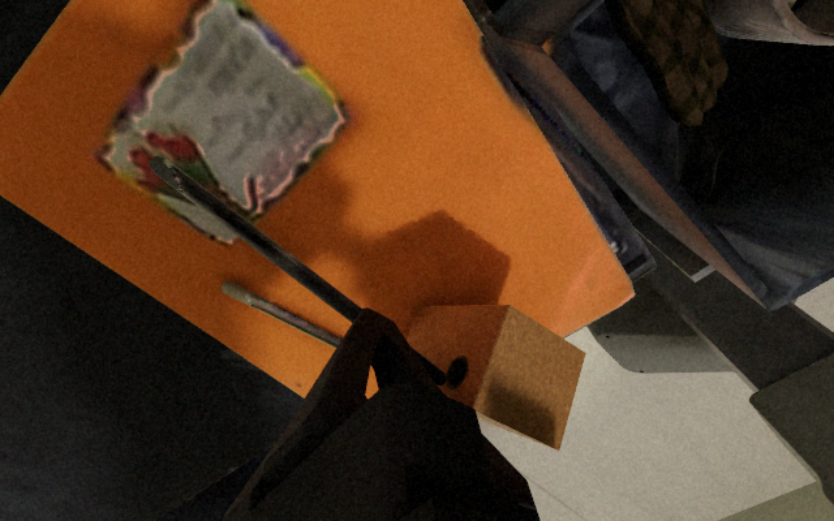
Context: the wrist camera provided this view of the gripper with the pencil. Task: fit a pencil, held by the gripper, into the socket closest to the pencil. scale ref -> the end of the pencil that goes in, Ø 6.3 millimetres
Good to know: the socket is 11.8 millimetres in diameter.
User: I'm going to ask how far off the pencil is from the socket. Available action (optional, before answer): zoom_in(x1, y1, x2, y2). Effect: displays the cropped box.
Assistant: zoom_in(390, 330, 530, 470)
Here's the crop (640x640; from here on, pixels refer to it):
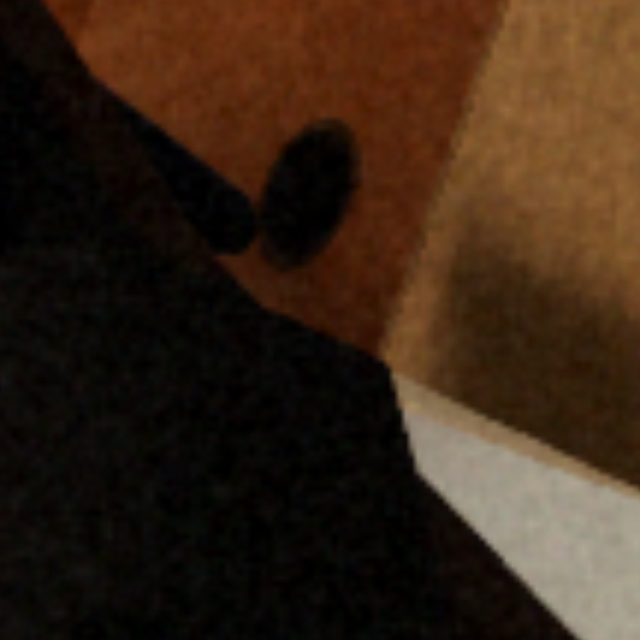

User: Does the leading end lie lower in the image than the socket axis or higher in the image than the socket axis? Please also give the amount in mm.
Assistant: 5.8 mm lower

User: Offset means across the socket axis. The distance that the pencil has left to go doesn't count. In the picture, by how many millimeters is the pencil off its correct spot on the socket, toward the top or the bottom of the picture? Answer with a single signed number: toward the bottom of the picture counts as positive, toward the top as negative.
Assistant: +5.8 mm

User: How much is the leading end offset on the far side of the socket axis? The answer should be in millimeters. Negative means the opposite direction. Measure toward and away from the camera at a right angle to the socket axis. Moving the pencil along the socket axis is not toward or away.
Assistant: 2.0

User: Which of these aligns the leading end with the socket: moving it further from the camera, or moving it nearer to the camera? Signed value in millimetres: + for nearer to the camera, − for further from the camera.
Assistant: 2.0

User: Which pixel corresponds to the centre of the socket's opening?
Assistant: (306, 192)

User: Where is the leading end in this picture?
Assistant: (247, 237)

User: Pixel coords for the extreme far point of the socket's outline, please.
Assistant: (272, 176)

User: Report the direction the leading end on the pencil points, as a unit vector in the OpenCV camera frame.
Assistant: [0.77, 0.62, 0.15]

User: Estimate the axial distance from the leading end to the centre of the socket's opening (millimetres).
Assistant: 2.4

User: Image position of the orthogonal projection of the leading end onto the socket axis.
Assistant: (286, 182)

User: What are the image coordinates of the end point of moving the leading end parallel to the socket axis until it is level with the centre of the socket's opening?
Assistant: (267, 248)
